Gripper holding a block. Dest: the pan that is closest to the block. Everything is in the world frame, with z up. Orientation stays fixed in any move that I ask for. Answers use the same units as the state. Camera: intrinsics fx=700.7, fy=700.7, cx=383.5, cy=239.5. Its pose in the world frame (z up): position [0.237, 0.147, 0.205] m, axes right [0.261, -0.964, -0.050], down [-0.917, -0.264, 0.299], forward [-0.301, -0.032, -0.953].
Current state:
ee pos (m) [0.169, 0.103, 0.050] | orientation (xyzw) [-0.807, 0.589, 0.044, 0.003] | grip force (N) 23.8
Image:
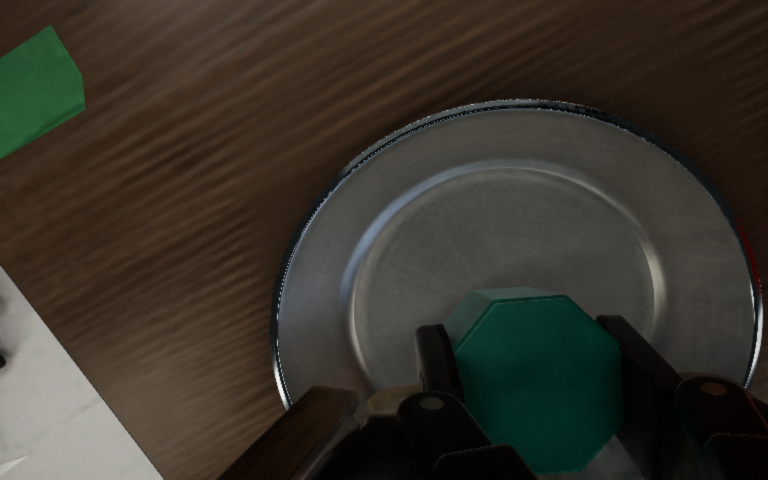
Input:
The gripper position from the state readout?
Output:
[0.169, 0.103, 0.050]

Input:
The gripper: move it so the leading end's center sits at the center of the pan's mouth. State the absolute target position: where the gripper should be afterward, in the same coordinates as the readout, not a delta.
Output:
[0.169, 0.101, 0.041]

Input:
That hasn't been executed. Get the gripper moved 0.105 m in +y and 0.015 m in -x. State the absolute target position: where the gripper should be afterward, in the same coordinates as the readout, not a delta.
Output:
[0.154, 0.208, 0.050]
